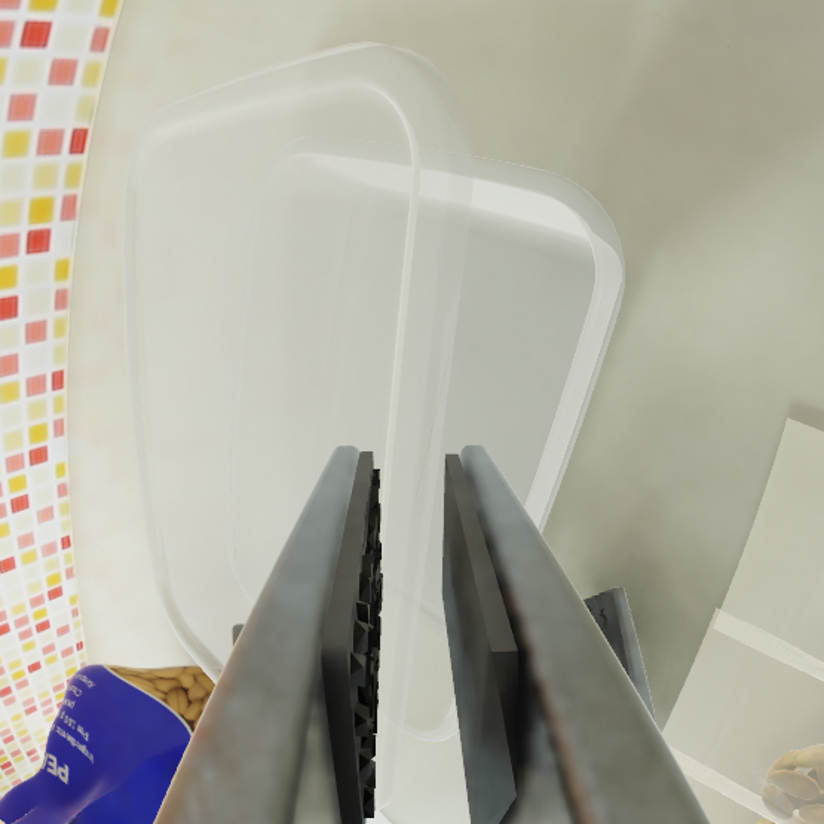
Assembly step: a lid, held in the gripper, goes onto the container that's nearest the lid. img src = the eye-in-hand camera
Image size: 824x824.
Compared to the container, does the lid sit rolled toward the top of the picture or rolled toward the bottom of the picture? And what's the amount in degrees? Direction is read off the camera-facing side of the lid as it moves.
6 deg up
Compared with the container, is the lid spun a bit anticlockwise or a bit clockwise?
anticlockwise
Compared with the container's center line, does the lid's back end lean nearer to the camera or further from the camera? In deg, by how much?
4 deg further
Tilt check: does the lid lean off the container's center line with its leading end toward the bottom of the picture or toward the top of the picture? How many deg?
1 deg down
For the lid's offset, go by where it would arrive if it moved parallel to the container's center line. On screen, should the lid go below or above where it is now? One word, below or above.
below
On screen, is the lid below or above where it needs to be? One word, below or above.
above
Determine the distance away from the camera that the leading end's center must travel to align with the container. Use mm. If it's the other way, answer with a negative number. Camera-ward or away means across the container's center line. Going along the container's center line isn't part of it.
+2
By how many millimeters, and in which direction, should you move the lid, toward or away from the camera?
2 mm away from the camera
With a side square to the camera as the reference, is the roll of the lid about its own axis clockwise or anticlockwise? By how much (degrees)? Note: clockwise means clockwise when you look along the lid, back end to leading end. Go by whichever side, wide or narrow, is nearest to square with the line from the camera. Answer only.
28 deg clockwise
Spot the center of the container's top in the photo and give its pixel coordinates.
x=348, y=460
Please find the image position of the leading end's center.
x=235, y=464
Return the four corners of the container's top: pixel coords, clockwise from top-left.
x=259, y=132, x=649, y=195, x=442, y=766, x=224, y=580
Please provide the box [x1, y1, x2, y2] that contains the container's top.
[224, 132, 649, 766]
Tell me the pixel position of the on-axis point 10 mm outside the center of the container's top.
x=321, y=469
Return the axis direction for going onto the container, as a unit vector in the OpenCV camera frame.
[0.62, -0.31, 0.72]
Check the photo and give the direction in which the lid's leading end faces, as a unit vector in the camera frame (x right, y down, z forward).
[0.68, -0.29, 0.68]
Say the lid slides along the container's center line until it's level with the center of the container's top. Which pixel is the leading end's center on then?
x=344, y=430
